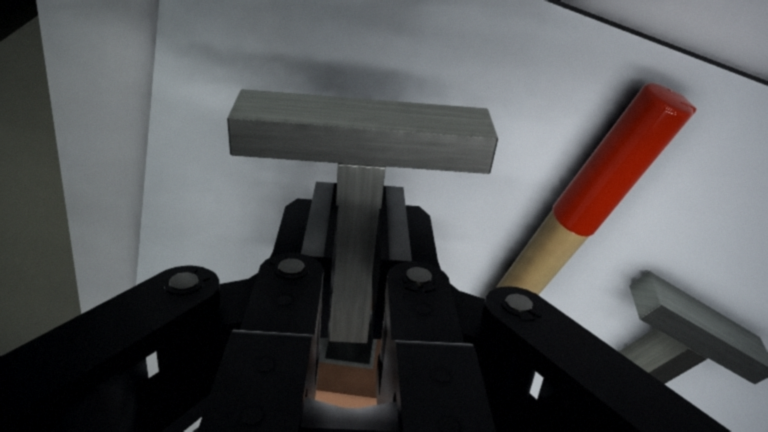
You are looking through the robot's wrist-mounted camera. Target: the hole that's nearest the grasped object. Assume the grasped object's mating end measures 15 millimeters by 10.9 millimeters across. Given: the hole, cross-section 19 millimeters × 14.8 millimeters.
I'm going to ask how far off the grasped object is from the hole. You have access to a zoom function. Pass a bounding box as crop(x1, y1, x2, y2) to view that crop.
crop(210, 130, 480, 400)
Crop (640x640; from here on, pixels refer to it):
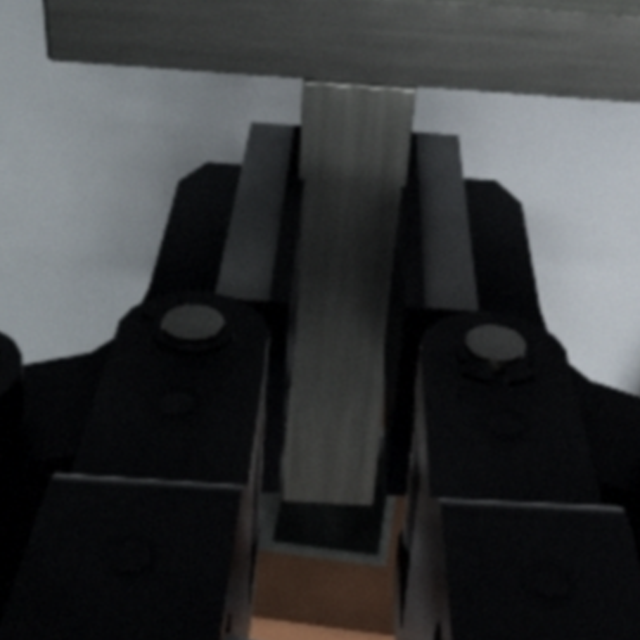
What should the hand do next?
Tilt the grasped object's tail end 3.2° toward the viewer, pivoting on its leading end. Twist it 6.1° clockwise, as seen from its tail end. Then slide it straight in.
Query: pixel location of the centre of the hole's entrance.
(329, 486)
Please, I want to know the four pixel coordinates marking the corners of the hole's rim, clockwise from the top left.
(285, 423), (395, 438), (377, 555), (258, 539)
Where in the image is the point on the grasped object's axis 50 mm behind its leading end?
(355, 124)
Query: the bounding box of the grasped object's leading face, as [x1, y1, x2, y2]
[282, 414, 374, 508]
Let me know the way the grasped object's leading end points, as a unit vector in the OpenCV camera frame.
[-0.09, 0.80, 0.59]
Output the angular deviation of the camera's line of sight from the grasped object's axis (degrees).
43.3°
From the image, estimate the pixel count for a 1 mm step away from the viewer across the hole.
6.2
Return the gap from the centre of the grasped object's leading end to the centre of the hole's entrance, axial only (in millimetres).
6 mm
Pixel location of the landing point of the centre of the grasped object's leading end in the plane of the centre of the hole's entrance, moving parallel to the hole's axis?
(328, 488)
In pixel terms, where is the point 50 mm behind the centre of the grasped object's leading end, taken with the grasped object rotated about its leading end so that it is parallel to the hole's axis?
(349, 139)
